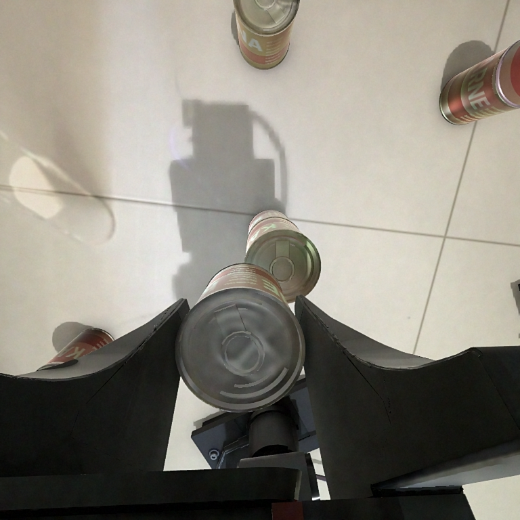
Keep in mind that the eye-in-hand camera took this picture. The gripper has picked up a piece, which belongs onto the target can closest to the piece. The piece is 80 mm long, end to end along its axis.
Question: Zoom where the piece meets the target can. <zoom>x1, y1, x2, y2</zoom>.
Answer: <zoom>120, 200, 370, 450</zoom>
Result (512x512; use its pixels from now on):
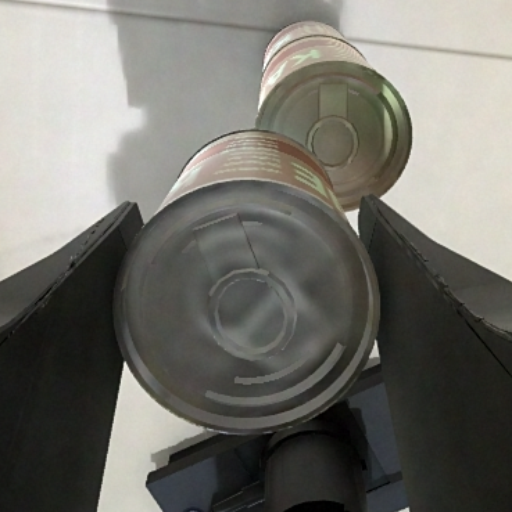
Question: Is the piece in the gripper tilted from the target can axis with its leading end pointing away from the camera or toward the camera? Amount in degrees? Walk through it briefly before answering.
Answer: Leading end at (254, 209)
50 mm back along its center line: (249, 260)
If it were straight, that would be at (247, 284)
The difference has a component of 23.6 px toward the camera
At about 3.66 px/mm, that's 23.6 / 3.66 = 6.4 mm
Its back end leans asin(6.4 / 50) = 7° that way, so its leading end points away from the camera
So: Away, 7 degrees
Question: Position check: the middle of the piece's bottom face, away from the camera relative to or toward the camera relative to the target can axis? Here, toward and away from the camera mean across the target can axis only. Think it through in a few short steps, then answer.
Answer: Leading end at (254, 209), target can at (333, 139)
Gap along the axis ≈ 9.8 mm
Pushed straight on, it lands at (255, 198)
Its miss has a component of 51.1 px away from the camera
Scale that way ≈ 2.79 px/mm
Offset = 51.1 / 2.79 = 18.3 mm
So: Away
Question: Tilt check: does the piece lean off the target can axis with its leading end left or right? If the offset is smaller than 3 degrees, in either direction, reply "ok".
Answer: ok
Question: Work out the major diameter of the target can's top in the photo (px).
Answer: 160 px
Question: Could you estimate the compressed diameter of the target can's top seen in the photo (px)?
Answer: 151 px
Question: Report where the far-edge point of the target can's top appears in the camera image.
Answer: (338, 214)
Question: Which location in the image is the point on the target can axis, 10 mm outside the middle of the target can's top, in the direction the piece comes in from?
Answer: (336, 148)
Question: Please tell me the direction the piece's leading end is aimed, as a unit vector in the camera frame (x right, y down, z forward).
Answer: [-0.03, -0.12, 0.99]
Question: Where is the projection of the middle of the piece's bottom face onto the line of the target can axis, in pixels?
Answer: (336, 148)
